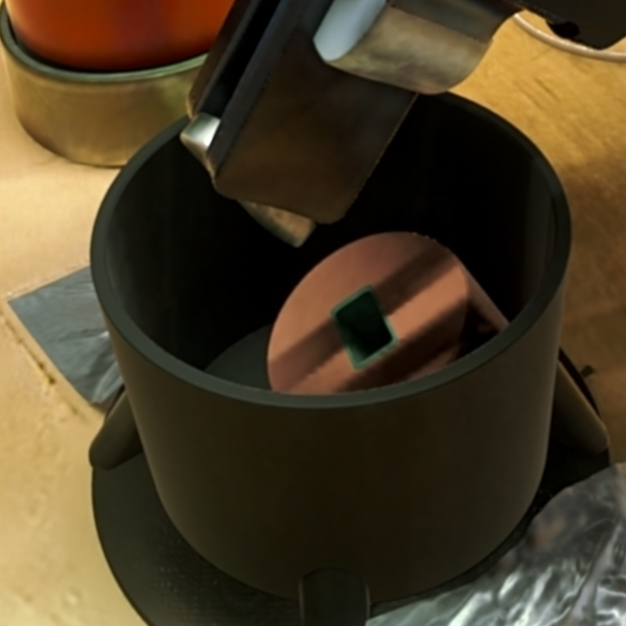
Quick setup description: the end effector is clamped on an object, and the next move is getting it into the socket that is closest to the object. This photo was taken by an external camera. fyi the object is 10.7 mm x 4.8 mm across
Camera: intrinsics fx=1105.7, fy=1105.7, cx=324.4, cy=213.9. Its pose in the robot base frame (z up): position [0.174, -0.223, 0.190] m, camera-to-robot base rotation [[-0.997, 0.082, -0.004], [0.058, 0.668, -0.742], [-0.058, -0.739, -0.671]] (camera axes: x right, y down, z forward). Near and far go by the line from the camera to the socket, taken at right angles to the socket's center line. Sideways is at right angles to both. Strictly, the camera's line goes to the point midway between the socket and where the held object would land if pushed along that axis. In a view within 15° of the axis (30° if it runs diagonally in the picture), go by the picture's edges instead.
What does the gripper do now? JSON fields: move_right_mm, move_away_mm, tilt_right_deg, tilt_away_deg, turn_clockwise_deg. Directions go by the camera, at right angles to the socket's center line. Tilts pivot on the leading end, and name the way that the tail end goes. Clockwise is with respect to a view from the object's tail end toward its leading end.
{"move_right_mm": -2.8, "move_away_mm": 8.4, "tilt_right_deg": 0, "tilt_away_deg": 0, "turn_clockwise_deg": 25}

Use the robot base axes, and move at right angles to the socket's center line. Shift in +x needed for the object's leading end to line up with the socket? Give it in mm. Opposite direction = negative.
6

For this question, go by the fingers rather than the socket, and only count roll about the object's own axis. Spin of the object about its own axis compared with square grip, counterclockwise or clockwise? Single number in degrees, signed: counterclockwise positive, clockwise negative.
24

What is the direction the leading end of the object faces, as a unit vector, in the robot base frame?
[-0.46, -0.06, -0.89]

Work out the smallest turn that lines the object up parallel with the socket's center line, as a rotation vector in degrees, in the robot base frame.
[0, 0, 0]

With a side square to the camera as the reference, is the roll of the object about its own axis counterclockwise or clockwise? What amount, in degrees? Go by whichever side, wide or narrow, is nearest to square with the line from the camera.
counterclockwise, 13°

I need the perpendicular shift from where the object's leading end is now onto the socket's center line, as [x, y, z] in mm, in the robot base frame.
[5.7, -6.3, -2.5]
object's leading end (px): (295, 231)
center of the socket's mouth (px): (363, 326)
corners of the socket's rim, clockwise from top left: (333, 312), (369, 288), (394, 340), (356, 365)
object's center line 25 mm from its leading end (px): (203, 130)
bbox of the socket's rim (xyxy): [333, 288, 394, 365]
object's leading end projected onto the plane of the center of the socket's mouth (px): (398, 340)
